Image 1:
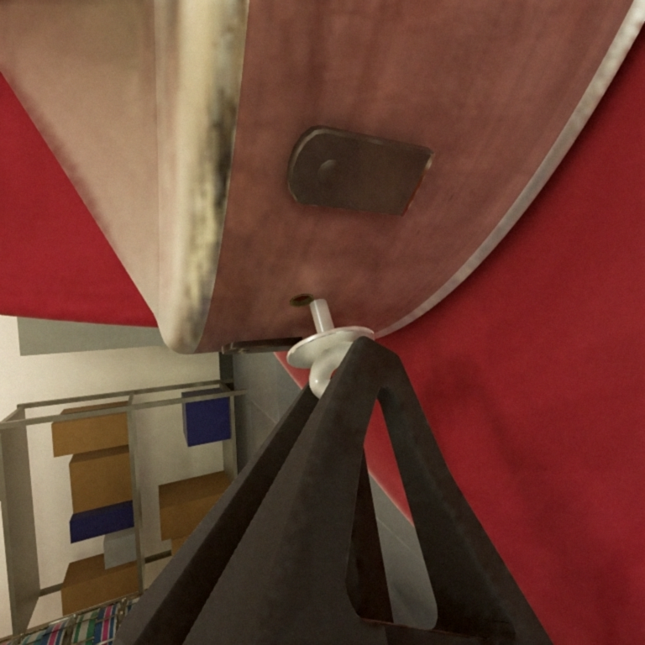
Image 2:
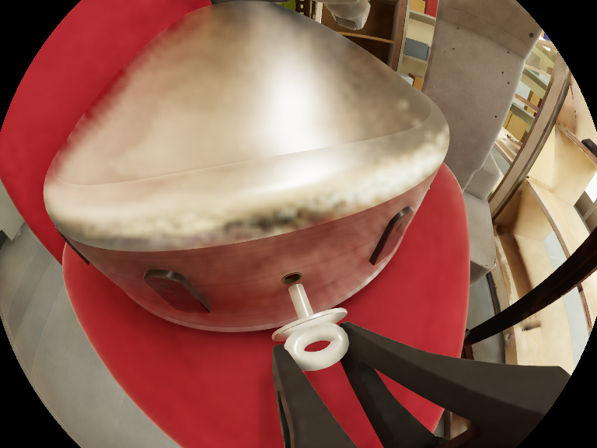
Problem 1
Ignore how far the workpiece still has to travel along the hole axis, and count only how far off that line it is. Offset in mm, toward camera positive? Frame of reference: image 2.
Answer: -4.9 mm
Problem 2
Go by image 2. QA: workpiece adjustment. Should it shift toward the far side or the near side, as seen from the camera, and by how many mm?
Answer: Near side, 4.9 mm
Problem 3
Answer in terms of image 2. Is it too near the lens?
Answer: No
